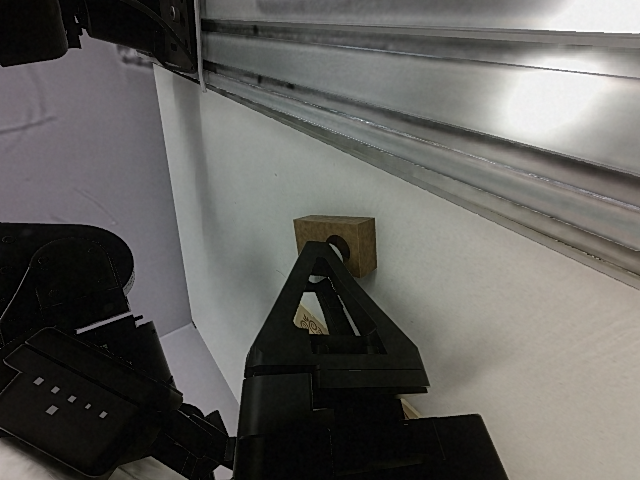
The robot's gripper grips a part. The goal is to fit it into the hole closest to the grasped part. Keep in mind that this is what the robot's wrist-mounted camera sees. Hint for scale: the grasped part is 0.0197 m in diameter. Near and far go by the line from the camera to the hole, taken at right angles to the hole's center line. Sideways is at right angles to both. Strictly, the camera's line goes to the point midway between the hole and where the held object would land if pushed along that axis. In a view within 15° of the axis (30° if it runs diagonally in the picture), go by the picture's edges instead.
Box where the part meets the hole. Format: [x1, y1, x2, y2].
[270, 210, 370, 310]
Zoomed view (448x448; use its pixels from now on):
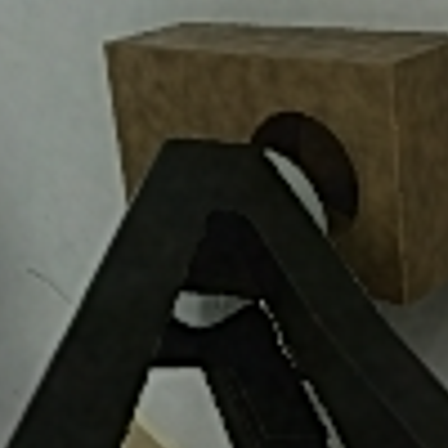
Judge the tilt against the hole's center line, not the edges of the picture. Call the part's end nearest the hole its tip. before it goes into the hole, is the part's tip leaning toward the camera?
yes
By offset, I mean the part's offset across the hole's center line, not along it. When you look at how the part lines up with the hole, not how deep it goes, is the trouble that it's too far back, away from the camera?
Yes
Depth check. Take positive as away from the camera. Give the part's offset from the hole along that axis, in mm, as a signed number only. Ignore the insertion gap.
+4.3
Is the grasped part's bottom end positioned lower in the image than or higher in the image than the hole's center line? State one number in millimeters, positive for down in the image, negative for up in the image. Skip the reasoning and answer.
2.8
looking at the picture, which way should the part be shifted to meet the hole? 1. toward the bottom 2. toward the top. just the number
2
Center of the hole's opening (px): (300, 179)
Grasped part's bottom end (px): (280, 210)
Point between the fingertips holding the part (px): (190, 202)
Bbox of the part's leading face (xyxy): [237, 149, 327, 269]
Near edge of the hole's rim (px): (349, 156)
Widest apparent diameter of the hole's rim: 143 px
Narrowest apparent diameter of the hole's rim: 101 px
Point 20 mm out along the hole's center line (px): (207, 223)
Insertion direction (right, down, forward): [0.69, -0.27, 0.67]
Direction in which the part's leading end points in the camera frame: [0.75, -0.34, 0.57]
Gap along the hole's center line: 2.4 mm
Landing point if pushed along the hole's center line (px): (290, 205)
